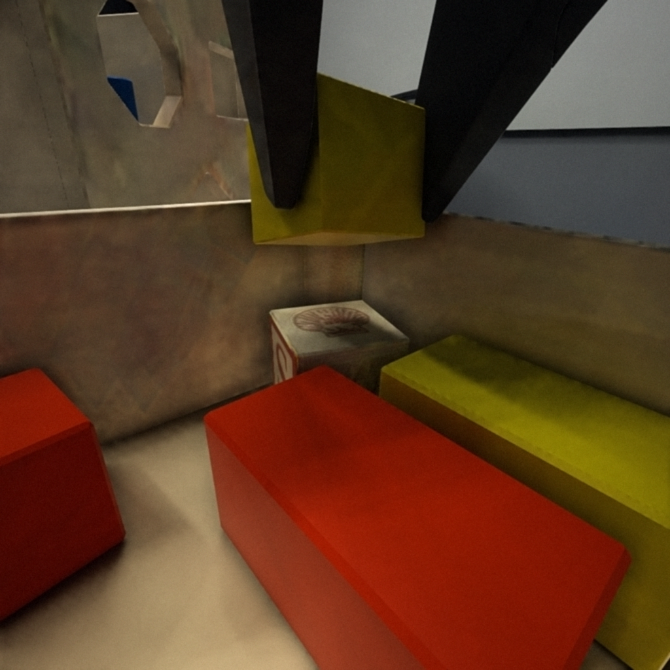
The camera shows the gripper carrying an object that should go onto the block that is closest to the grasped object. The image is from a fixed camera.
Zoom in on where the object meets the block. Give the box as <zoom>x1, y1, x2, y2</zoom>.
<zoom>220, 90, 600, 470</zoom>
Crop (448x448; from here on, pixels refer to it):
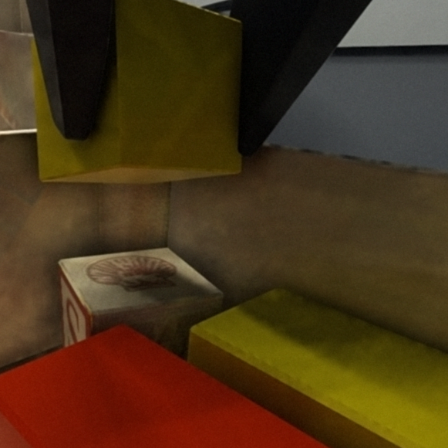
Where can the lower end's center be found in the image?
(137, 177)
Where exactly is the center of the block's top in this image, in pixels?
(135, 274)
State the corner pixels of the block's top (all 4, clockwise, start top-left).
(56, 258), (168, 246), (226, 292), (89, 313)
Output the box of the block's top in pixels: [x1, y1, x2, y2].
[56, 246, 226, 313]
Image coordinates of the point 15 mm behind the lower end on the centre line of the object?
(135, 97)
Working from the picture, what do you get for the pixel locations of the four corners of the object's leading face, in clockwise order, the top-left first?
(38, 181), (120, 167), (242, 172), (148, 183)
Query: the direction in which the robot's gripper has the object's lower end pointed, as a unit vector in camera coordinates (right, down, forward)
[0.03, 0.99, 0.16]
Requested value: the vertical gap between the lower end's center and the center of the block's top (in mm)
22.3
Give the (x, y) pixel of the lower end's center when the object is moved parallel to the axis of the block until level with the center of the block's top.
(135, 279)
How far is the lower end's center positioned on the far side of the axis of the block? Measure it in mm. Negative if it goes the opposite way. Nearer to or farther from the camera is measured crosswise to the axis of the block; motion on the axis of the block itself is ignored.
-2.9
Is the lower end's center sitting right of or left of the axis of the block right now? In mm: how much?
0.1 mm left
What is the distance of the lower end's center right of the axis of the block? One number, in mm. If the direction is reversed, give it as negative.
-0.1
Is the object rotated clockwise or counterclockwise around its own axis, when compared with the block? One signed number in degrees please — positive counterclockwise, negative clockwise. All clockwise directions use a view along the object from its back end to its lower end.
16.6
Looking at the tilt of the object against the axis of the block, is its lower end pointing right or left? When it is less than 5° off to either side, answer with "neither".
neither
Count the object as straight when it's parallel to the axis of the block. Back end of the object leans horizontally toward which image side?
Left
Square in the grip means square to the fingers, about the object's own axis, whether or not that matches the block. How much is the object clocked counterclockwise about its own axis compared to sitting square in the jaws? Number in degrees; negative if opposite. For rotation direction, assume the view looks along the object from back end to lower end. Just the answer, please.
13.7
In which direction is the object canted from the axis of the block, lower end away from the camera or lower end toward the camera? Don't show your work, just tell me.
Toward
